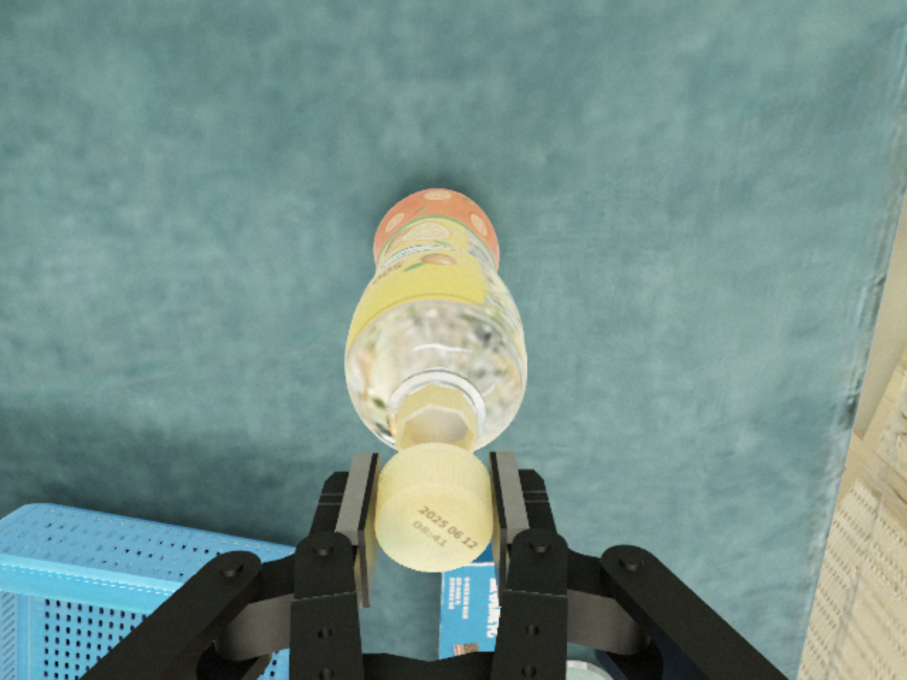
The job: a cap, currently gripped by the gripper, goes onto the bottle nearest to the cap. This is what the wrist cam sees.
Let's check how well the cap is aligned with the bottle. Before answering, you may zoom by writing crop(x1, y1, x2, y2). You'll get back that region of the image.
crop(330, 360, 520, 550)
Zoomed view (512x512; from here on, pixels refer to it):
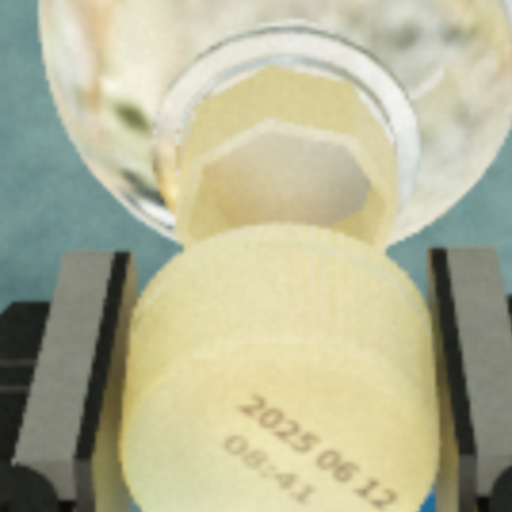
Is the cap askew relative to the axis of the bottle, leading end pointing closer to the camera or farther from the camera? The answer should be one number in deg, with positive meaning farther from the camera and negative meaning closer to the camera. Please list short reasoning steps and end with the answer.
Leading end at [281, 344]
10 mm back along its center line: [280, 414]
If it were straight, that would be at [281, 406]
The difference has a component of 7.7 px farther from the camera
At about 8.53 px/mm, that's 7.7 / 8.53 = 0.9 mm
Its tail end leans asin(0.9 / 10) = 5° that way, so its leading end points closer to the camera
So: -5
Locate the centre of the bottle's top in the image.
[286, 218]
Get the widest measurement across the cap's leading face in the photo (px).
306 px
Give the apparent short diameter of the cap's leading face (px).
236 px
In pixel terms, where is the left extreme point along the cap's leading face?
[128, 344]
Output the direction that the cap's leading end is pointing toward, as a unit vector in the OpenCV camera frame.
[-0.02, -0.48, 0.88]
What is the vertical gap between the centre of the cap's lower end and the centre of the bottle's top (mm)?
23.5 mm
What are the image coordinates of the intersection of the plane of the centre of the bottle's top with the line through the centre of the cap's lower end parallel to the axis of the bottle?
[281, 220]
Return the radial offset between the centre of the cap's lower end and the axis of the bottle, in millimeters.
0.6 mm
